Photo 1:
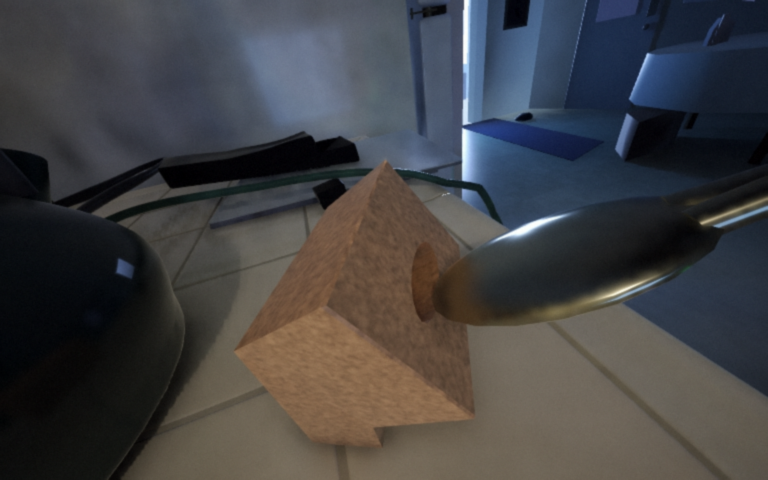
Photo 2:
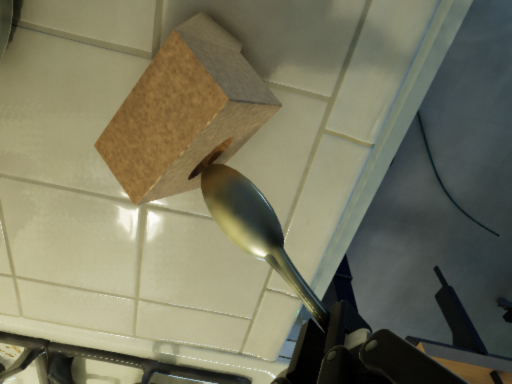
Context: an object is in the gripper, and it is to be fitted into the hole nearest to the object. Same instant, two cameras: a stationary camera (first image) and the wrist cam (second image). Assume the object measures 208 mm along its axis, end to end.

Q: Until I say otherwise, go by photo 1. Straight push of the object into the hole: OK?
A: No. Swing the object's tail end 2 degrees up in the image and 2 degrees toward the camera, pivoting on its leading end. Shift the object 7 mm up in the image and 3 mm away from the camera. Then push it straight in.
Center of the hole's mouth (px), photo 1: [426, 276]
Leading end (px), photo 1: [431, 298]
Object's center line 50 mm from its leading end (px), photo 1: [644, 226]
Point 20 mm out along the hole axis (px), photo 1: [485, 249]
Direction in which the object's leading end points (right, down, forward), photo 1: [-0.77, 0.40, 0.50]
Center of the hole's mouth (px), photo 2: [210, 159]
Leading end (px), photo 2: [205, 167]
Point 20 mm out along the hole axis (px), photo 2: [233, 190]
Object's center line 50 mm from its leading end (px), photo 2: [265, 243]
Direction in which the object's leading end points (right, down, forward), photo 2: [-0.62, -0.78, 0.10]
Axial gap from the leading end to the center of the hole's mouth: 0 mm
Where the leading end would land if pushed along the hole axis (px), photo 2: [205, 166]
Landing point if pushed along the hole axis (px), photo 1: [430, 298]

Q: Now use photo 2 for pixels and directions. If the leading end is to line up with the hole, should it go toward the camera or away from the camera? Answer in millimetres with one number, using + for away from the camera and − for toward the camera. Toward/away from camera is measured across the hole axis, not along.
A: -6
